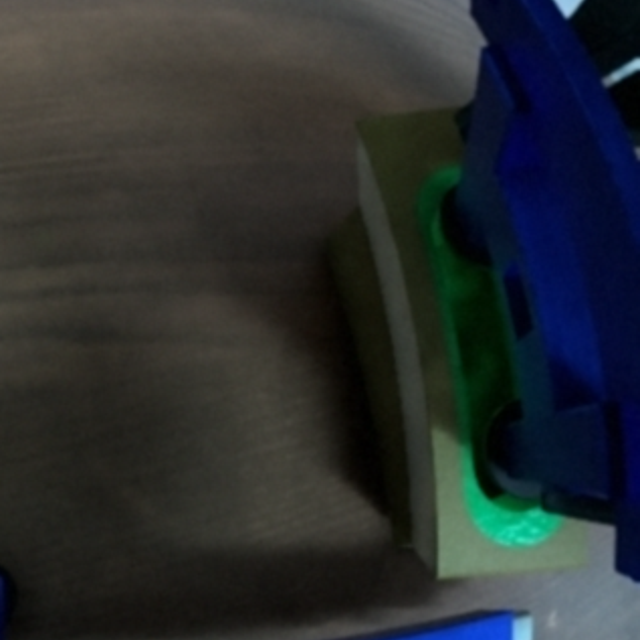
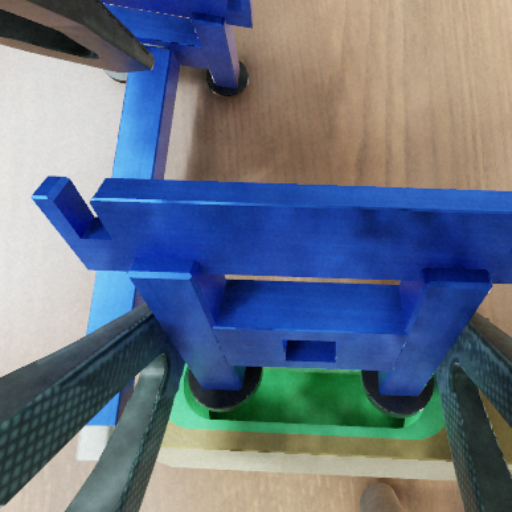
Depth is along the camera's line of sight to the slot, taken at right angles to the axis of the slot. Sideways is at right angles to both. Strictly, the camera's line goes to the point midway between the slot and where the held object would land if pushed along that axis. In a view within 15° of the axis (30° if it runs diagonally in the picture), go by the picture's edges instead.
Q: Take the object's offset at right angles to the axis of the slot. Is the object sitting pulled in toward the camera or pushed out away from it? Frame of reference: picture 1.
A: Pushed out away from the camera, 1.0 mm.

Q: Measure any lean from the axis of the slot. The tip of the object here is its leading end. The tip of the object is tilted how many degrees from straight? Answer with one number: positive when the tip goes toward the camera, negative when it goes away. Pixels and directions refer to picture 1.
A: -2°

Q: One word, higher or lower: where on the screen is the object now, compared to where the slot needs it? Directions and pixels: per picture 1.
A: higher

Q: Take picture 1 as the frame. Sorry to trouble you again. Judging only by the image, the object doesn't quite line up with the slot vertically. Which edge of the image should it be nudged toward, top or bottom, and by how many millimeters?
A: Bottom, 1.6 mm

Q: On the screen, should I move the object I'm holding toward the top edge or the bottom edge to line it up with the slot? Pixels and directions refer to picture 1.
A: bottom
